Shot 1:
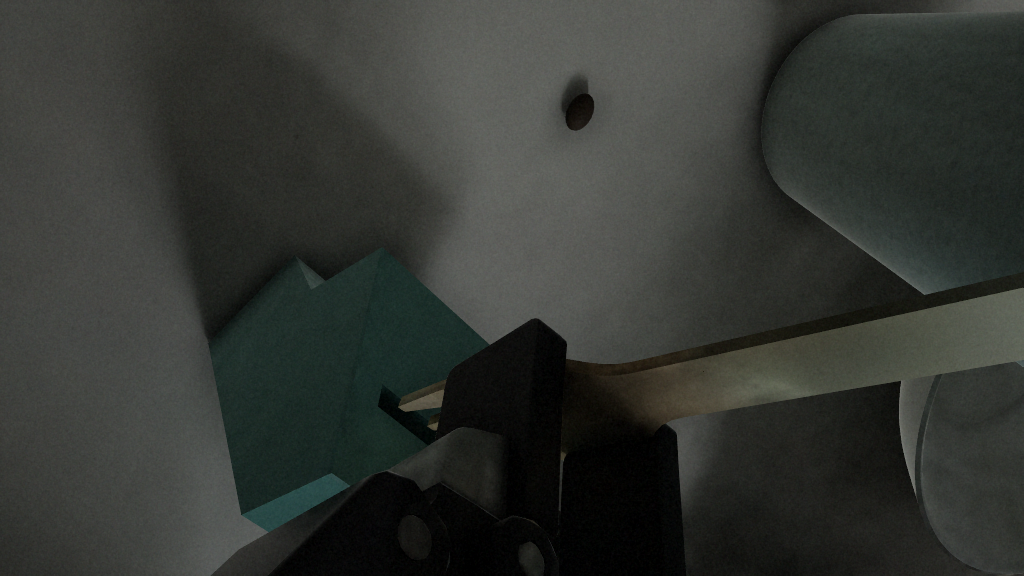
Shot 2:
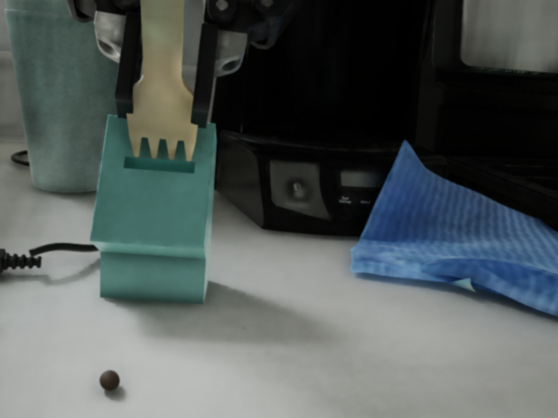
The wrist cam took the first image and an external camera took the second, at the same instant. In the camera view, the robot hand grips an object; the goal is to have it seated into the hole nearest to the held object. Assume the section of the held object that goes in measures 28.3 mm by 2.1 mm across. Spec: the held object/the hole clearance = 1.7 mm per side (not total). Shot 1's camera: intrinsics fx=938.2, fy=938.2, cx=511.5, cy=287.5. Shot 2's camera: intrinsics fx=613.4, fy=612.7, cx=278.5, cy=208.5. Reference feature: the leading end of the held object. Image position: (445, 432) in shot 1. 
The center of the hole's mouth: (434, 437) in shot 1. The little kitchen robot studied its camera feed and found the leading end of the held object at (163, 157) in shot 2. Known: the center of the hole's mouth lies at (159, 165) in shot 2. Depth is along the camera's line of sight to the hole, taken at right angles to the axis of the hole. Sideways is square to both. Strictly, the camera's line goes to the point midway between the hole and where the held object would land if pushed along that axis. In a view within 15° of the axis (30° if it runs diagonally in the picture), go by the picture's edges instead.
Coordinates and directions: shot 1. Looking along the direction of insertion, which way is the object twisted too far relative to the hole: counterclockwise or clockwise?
counterclockwise
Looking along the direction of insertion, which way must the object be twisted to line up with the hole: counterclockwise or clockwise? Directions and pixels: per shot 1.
clockwise
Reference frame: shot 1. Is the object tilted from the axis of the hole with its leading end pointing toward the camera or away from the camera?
Away
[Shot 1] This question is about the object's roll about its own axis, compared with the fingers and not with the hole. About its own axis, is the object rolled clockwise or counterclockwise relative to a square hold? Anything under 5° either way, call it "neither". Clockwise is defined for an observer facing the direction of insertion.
neither
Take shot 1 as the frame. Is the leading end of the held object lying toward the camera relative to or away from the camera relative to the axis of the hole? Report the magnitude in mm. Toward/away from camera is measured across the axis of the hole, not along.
Toward, 3 mm
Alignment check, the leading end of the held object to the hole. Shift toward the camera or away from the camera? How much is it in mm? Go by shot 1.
Away, 3 mm
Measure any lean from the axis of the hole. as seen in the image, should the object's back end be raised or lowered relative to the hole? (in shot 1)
it should be raised.
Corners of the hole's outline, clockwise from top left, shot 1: (382, 384), (484, 466), (482, 488), (377, 406)
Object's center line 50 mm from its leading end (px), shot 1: (646, 392)
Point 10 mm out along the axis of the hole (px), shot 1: (472, 420)
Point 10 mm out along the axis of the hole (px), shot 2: (156, 157)
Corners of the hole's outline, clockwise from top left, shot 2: (124, 156), (195, 162), (194, 173), (123, 168)
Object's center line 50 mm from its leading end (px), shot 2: (162, 76)
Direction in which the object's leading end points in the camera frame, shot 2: [-0.16, 0.54, 0.83]
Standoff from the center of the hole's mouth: 5 mm
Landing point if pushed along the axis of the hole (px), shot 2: (164, 161)
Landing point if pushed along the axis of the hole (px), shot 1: (426, 441)
